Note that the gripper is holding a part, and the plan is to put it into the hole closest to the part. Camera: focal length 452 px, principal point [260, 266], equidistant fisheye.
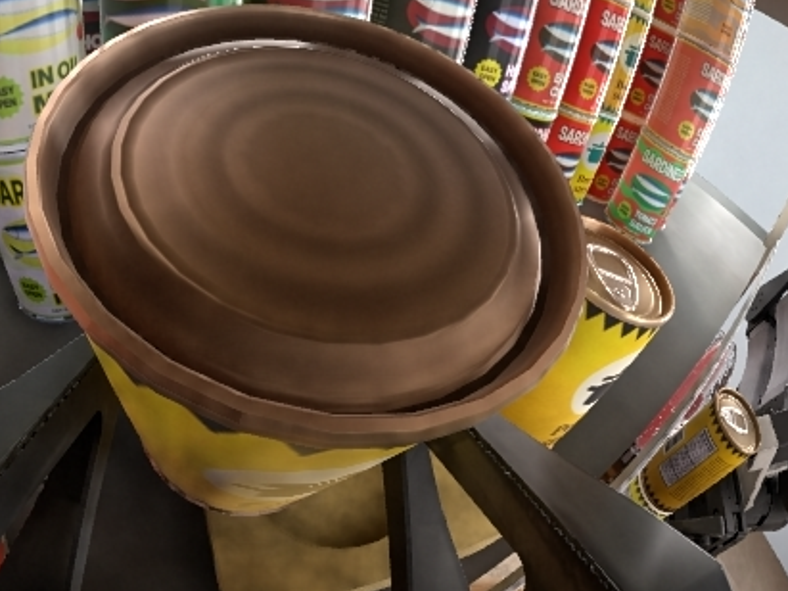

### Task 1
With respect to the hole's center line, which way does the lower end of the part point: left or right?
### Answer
left

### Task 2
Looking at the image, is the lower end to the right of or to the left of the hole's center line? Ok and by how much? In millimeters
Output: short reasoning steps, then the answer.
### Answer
Lower end at [244, 410], hole at [337, 456]
Gap along the axis ≈ 17.7 mm
Pushed straight in, it lands at [241, 441]
Its miss has a component of 96.8 px left
Scale that way ≈ 3.53 px/mm
Offset = 96.8 / 3.53 = 27.4 mm
Answer: 27.4 mm left

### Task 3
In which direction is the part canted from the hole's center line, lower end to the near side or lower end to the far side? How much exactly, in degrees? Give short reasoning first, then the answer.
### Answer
Lower end at [244, 410]
50 mm back along its center line: [274, 320]
If it were straight, that would be at [256, 257]
The difference has a component of 49.3 px to the near side
At about 4.34 px/mm, that's 49.3 / 4.34 = 11.4 mm
Its tail end leans asin(11.4 / 50) = 13° that way, so its lower end points to the far side
Answer: 13 degrees to the far side

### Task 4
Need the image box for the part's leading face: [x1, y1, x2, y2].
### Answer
[138, 317, 346, 515]

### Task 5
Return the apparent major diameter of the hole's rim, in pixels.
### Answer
188

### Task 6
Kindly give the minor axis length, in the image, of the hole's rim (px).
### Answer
166

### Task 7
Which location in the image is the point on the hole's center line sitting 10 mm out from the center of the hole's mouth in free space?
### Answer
[345, 441]

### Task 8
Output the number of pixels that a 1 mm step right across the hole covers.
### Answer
3.5

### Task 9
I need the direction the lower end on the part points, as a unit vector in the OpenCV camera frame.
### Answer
[-0.13, 0.56, 0.82]

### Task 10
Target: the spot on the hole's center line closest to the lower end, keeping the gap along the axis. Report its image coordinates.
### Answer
[352, 427]
